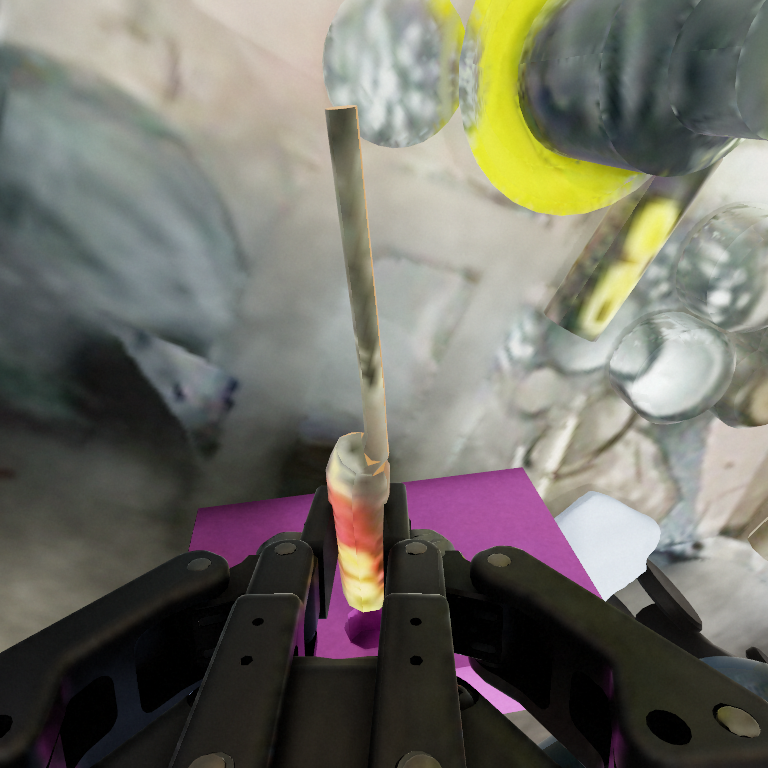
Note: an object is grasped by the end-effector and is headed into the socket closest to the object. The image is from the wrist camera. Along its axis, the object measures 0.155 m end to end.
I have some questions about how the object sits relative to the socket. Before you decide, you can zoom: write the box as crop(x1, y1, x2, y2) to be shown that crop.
crop(210, 420, 530, 740)
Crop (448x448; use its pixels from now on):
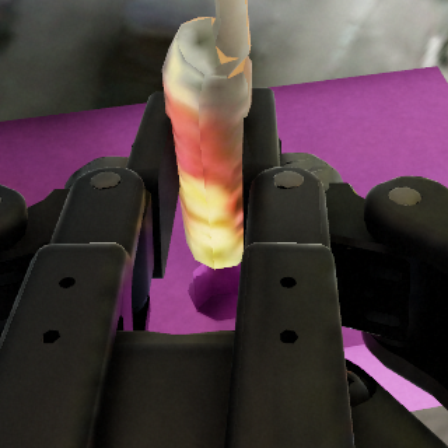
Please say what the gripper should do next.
Tilt the object's rear end 8 deg farther from the camera, pivoting on its leading end. Move the object 2.1 mm farther from the camera. Then push it straight in.
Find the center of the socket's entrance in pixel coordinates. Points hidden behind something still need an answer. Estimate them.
(223, 286)
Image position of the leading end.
(221, 235)
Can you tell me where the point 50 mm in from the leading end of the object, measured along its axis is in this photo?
(208, 111)
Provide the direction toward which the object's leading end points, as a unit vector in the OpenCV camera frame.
[0.04, 0.78, 0.62]
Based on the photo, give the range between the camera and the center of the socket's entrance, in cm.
21.9 cm
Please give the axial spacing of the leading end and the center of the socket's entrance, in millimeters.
23.8 mm
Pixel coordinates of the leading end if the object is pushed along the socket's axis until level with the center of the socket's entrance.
(225, 293)
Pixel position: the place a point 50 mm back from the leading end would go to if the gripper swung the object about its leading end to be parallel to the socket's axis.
(210, 87)
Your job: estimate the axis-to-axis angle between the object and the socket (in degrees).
8 deg
